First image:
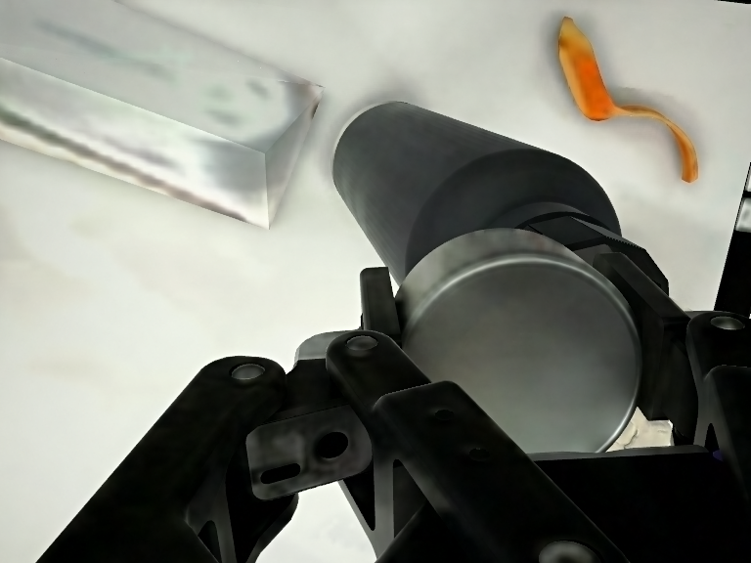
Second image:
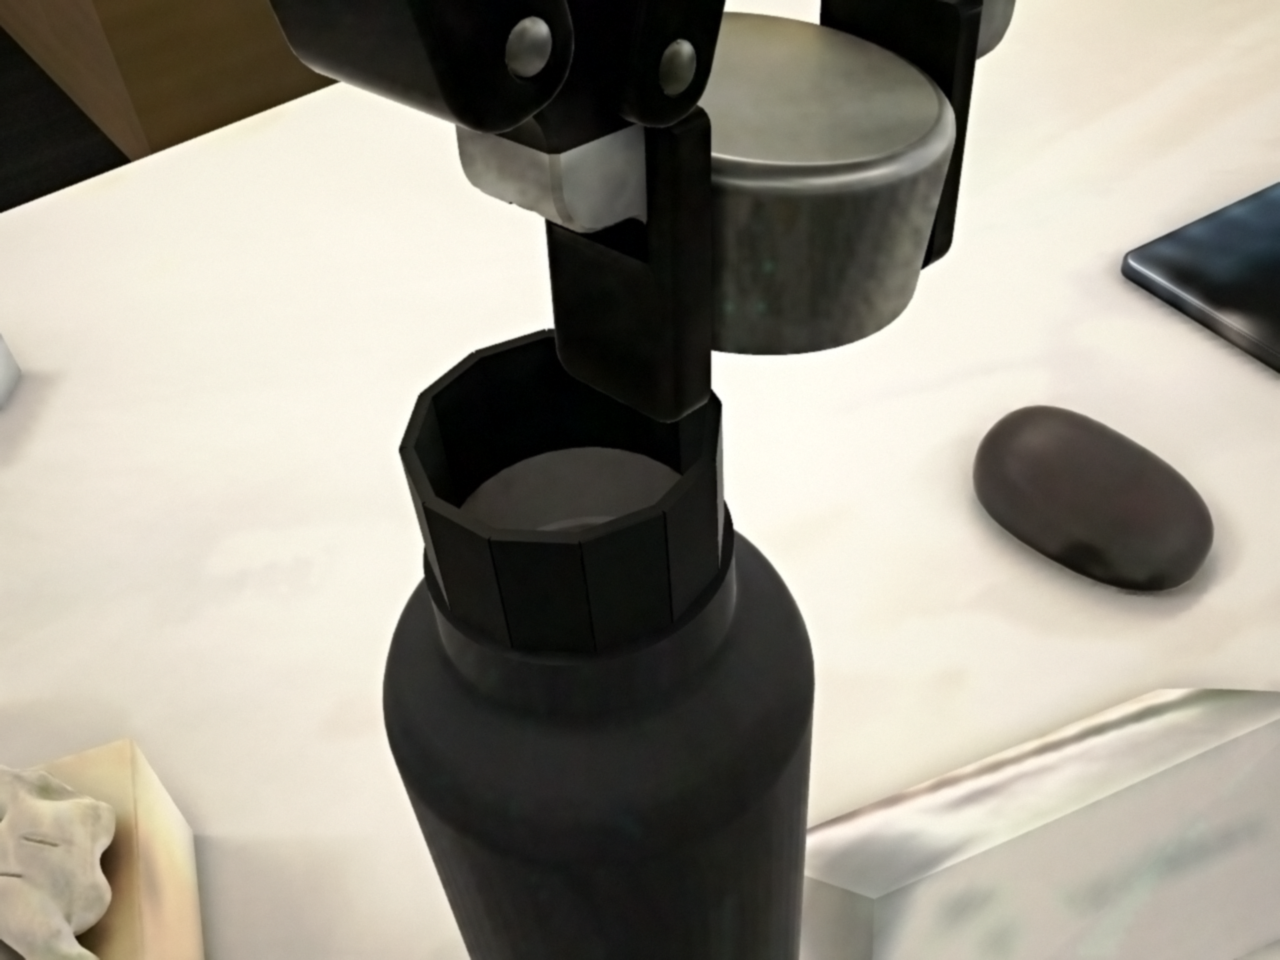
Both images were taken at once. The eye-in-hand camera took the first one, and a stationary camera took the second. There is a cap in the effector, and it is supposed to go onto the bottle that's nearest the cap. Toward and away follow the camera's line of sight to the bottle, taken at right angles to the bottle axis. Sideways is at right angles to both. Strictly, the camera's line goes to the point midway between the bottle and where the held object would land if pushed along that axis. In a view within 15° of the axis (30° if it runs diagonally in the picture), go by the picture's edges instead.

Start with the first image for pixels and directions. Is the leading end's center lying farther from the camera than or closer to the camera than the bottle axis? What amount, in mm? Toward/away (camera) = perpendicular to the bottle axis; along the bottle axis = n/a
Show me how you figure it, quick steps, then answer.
The first image: leading end at [496, 337], bottle at [590, 321]
The second image: leading end at [733, 250], bottle at [561, 424]
Let g be the gap along the axis, d the offset away from the first image's camera, and s the offset downward in the first image
s ≈ 17.8 mm
In the first image it looks -13.3 mm out along the axis: 0.56 g + 0.83 d - 0.07 s = -13.3
In the second image it looks 20.0 mm out along the axis: 0.75 g + 0.1 d + 0.66 s = 20.0
Solving: g = 14.2 mm, d = -24.1 mm
Answer: closer, 24.1 mm

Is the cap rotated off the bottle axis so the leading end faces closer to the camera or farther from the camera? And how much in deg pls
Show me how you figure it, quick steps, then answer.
Leading end at [496, 337]
20 mm back along its center line: [515, 370]
If it were straight, that would be at [530, 375]
The difference has a component of 13.3 px closer to the camera
At about 4.36 px/mm, that's 13.3 / 4.36 = 3.1 mm
Its rear end leans asin(3.1 / 20) = 9° that way, so its leading end points farther from the camera
Answer: farther, 9 degrees
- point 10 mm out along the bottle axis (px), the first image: [610, 336]
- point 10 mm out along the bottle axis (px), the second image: [552, 367]
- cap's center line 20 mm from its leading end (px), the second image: [754, 110]
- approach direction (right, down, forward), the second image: [0.07, 0.71, 0.70]
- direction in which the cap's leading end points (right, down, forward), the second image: [-0.08, 0.75, 0.65]
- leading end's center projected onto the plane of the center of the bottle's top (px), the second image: [734, 333]
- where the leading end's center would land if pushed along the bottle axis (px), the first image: [477, 314]

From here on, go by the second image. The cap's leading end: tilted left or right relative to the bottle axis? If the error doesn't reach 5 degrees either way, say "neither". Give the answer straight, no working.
left

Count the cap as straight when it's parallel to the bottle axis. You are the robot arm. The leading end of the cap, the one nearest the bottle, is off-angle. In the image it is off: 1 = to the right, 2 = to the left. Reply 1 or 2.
2
